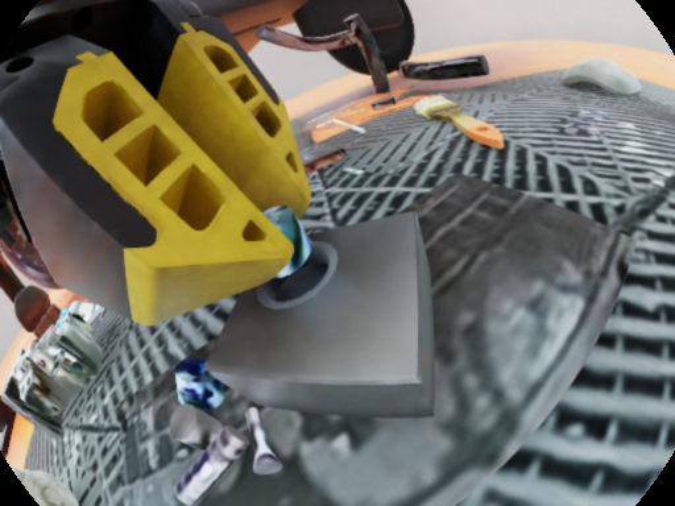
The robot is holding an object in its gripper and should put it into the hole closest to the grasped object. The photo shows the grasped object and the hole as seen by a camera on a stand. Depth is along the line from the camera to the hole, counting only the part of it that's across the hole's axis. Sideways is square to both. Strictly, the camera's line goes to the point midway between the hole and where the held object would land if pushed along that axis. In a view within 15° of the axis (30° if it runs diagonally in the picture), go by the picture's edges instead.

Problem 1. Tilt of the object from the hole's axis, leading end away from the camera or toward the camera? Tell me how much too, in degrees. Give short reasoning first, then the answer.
Leading end at (286,258)
10 mm back along its center line: (269,233)
If it were straight, that would be at (269,233)
The difference has a component of 0.5 px toward the camera
At about 1.45 px/mm, that's 0.5 / 1.45 = 0.3 mm
Its back end leans asin(0.3 / 10) = 2° that way, so its leading end points away from the camera
So: away, 2°
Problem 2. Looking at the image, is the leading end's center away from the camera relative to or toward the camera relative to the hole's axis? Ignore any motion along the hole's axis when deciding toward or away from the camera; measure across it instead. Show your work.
Leading end at (286,258), hole at (294,271)
Gap along the axis ≈ 4.7 mm
Pushed straight in, it lands at (293,269)
Its miss has a component of 3.2 px away from the camera
Scale that way ≈ 1.8 px/mm
Offset = 3.2 / 1.8 = 1.8 mm
So: away
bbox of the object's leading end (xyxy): [261, 238, 312, 280]
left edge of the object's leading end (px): (261,275)
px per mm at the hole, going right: 3.3
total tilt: 2°
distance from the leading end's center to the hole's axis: 1.8 mm
